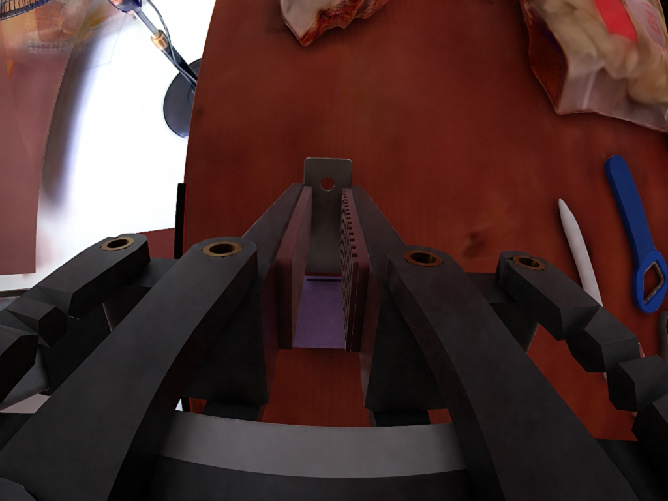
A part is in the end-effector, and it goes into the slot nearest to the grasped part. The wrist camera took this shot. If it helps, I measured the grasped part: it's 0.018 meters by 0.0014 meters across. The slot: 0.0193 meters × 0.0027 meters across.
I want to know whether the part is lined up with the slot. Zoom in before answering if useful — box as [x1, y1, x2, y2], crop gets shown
[190, 80, 410, 300]
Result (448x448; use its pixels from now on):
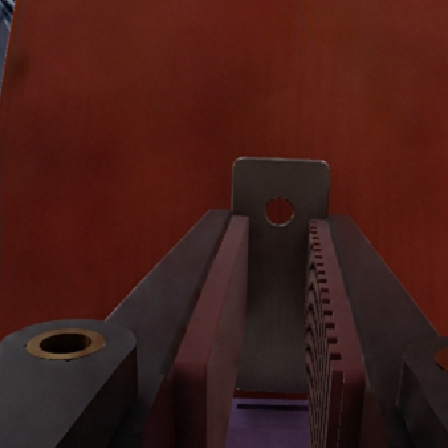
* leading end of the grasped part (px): (272, 391)
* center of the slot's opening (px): (282, 407)
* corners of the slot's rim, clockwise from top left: (237, 403), (327, 406), (328, 411), (236, 409)
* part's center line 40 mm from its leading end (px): (279, 200)
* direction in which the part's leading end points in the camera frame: [-0.05, 0.91, 0.42]
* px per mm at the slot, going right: 4.8
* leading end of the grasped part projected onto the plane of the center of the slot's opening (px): (272, 407)
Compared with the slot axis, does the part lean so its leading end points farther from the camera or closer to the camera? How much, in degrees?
farther, 6°
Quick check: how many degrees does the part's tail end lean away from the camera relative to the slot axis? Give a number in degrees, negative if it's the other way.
-6
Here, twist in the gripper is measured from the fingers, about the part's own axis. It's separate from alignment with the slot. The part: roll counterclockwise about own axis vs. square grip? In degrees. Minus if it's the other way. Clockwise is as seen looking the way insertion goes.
-1
